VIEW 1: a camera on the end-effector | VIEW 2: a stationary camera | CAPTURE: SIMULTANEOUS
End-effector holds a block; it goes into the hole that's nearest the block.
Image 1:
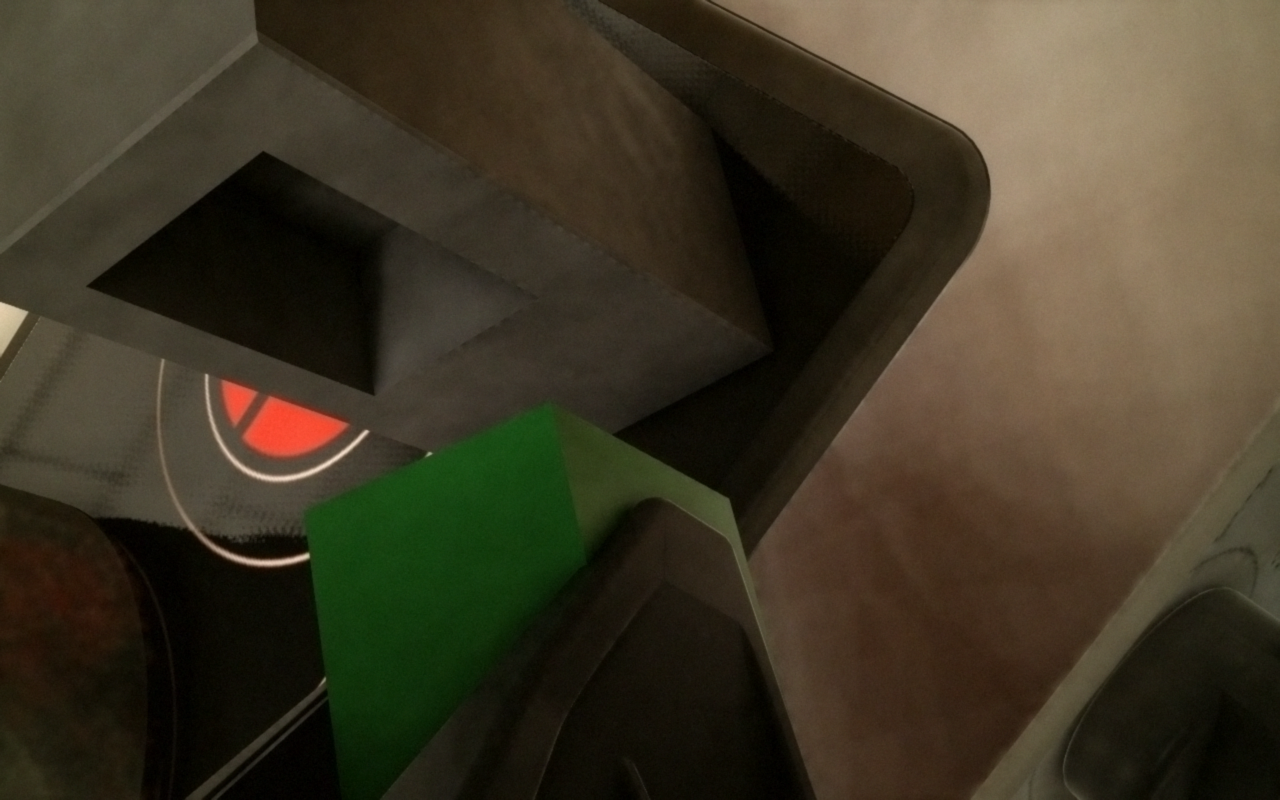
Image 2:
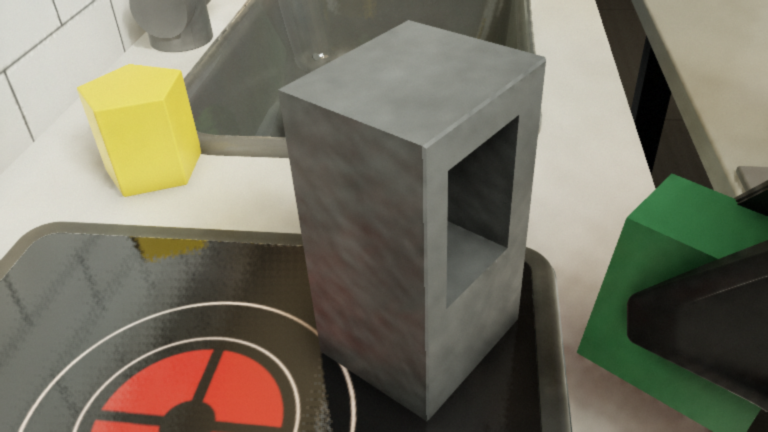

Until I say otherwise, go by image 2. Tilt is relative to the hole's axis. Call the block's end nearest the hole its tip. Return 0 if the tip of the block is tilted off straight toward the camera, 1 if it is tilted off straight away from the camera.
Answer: 0
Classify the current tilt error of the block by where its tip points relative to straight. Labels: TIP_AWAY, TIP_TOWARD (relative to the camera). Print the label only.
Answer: TIP_TOWARD
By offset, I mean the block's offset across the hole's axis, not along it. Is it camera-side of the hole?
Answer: No.
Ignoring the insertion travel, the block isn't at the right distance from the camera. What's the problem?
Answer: It's too far from the camera.
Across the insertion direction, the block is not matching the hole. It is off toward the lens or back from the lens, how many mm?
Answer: Back from the lens, 18.4 mm.
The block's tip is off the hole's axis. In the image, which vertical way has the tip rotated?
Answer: Up
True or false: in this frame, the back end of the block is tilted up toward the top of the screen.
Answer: False
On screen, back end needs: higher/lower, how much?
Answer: Higher, 3°
